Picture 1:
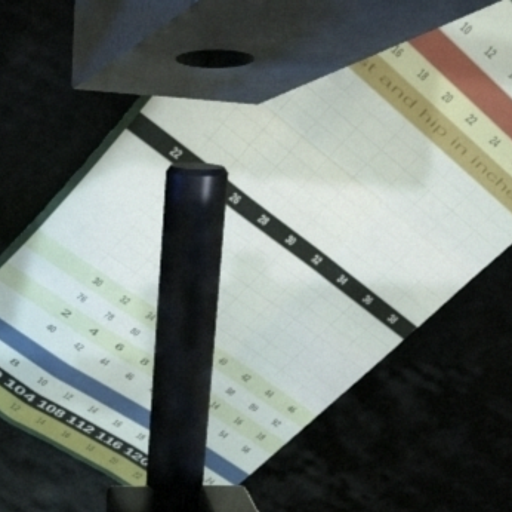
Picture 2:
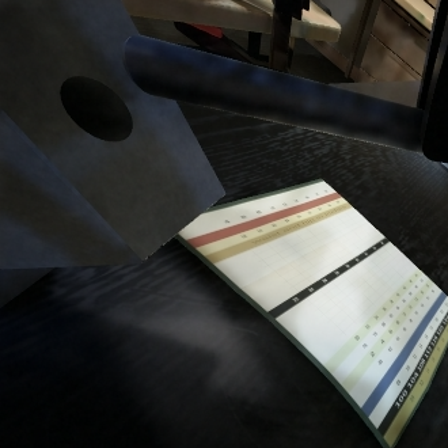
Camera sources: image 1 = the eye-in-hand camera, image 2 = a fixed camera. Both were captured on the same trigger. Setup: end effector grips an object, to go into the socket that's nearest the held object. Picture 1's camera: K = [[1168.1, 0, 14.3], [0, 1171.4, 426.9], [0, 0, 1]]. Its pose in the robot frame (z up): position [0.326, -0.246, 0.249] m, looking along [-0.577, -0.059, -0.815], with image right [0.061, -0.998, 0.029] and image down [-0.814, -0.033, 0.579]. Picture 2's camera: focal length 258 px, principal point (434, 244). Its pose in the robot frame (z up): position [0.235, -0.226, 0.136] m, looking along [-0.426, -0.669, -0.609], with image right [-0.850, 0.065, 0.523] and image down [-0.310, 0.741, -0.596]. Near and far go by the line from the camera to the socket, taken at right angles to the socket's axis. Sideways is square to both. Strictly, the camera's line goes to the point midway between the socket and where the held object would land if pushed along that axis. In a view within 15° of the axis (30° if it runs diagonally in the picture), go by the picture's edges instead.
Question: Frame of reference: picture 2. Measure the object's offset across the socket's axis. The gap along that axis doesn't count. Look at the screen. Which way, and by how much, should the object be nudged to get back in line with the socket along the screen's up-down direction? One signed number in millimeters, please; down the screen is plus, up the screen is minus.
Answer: +6.7 mm
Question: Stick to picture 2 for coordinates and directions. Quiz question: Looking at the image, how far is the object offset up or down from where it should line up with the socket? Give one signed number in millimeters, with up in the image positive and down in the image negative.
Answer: +6.7 mm
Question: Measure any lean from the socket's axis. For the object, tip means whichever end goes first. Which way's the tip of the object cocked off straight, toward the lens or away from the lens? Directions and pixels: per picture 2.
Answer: Toward
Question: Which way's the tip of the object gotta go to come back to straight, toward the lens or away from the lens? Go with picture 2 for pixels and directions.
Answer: Away
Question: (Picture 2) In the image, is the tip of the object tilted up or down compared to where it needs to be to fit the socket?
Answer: up
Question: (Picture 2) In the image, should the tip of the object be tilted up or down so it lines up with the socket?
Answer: down
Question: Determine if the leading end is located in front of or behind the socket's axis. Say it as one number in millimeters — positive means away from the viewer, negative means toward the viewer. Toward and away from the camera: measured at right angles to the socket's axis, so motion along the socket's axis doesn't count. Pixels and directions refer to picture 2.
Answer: -5.5
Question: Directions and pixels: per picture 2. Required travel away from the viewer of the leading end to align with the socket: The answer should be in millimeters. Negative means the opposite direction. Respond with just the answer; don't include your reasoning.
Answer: 5.5
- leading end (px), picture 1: (197, 165)
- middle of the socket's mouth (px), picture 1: (214, 59)
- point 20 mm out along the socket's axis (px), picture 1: (207, 205)
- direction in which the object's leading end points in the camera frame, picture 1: [0.02, -0.94, -0.34]
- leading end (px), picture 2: (141, 65)
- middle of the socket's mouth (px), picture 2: (100, 110)
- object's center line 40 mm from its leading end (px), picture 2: (391, 124)
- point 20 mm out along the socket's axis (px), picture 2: (211, 109)
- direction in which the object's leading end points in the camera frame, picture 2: [-0.96, -0.12, -0.27]
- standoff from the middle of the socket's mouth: 15.8 mm
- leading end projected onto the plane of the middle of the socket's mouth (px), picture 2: (35, 65)
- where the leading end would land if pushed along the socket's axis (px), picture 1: (203, 43)
